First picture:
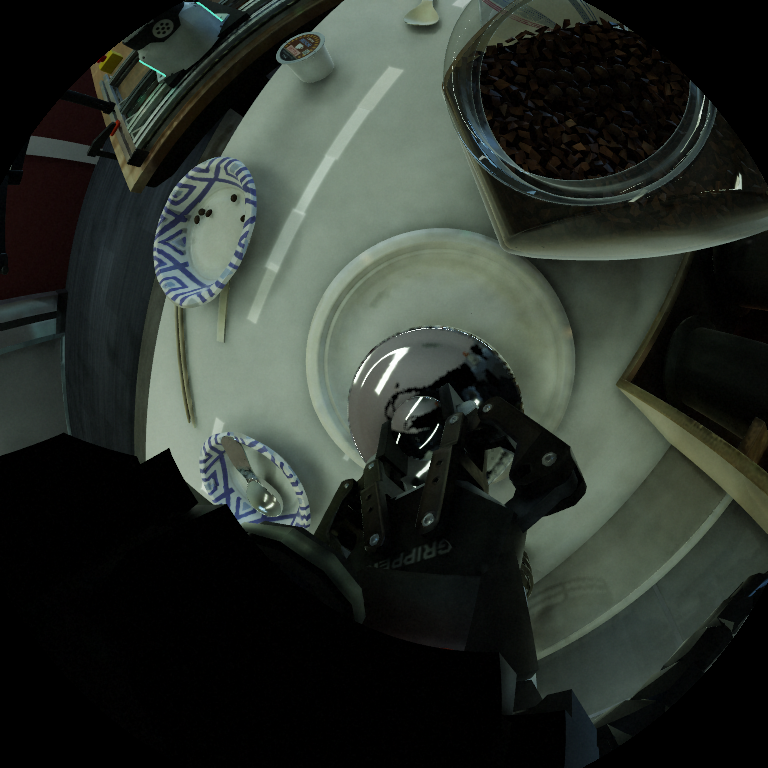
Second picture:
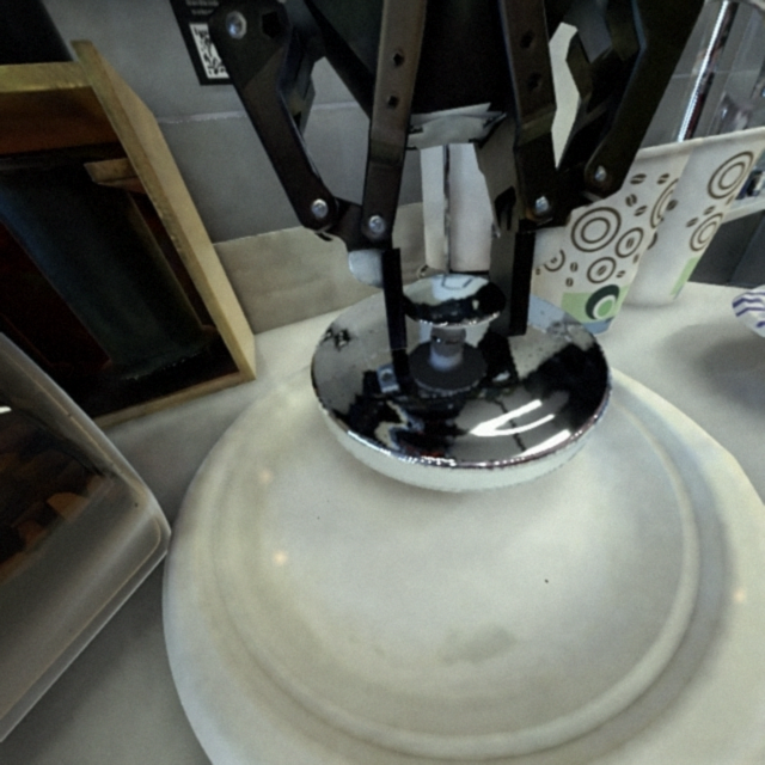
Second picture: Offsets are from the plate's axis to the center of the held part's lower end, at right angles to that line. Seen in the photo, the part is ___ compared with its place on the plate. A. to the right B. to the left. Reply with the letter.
A
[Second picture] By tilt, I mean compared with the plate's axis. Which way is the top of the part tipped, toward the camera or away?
toward
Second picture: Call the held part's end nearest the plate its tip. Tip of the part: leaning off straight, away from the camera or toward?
Away
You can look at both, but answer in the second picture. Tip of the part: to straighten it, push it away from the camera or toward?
Toward
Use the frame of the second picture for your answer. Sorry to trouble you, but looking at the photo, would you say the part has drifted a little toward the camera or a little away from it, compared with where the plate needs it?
away
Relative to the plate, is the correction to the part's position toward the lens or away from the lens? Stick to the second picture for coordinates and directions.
Toward the lens
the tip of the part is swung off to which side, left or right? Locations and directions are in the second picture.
left
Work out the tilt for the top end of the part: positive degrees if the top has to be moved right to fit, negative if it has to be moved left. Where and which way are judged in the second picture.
-4°
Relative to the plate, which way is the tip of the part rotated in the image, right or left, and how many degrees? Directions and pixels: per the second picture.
Left, 4 degrees
